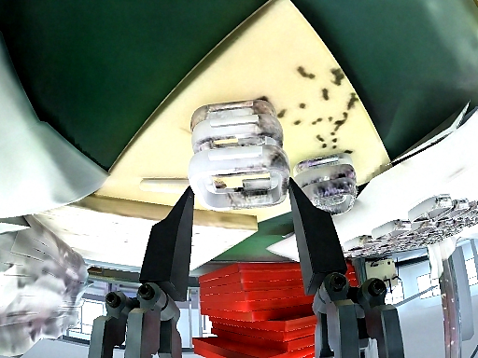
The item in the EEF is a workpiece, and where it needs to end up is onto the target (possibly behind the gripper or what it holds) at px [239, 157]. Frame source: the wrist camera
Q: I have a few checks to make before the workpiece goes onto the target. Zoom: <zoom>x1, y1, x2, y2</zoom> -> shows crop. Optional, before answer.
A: <zoom>150, 70, 320, 240</zoom>
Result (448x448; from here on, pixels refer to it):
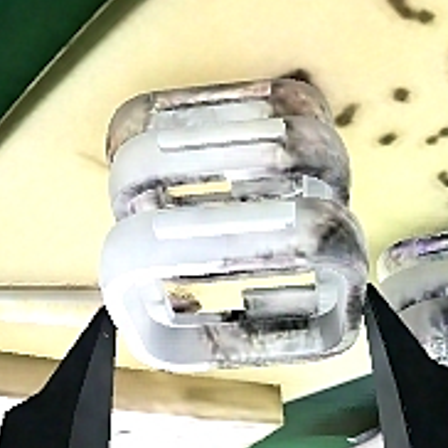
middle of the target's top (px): (234, 232)
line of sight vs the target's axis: 55 degrees
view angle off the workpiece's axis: 56 degrees
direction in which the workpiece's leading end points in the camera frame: [-0.03, -0.84, 0.54]
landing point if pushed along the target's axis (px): (234, 229)
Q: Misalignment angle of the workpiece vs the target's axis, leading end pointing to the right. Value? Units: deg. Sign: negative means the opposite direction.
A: 1
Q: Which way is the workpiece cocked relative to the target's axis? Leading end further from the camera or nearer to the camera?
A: further
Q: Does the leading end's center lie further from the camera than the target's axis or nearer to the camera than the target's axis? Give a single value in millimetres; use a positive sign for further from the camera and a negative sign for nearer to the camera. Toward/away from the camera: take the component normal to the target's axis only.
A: -0.9
